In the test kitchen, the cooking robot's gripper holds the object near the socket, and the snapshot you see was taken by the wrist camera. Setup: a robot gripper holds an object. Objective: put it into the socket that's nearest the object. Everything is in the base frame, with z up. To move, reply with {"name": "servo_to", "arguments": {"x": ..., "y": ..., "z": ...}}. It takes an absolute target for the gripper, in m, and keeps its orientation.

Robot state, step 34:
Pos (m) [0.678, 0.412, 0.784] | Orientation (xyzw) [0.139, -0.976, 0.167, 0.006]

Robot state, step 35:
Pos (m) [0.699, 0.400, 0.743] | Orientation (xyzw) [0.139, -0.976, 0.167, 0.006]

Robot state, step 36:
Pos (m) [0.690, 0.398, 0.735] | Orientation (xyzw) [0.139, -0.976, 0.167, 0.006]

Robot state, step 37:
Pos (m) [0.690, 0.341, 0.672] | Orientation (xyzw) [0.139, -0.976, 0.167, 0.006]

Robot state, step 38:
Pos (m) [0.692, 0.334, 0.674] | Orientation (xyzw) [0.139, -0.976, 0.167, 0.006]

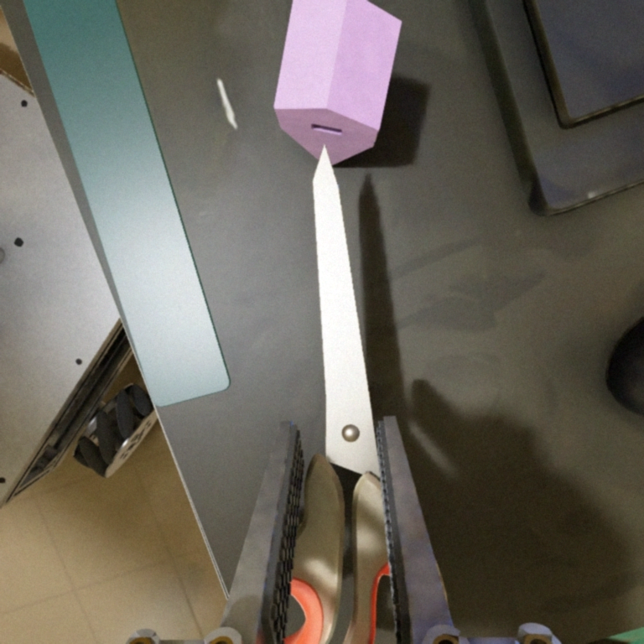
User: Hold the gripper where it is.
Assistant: {"name": "servo_to", "arguments": {"x": 0.692, "y": 0.334, "z": 0.674}}
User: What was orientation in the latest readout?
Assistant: [0.139, -0.976, 0.167, 0.006]
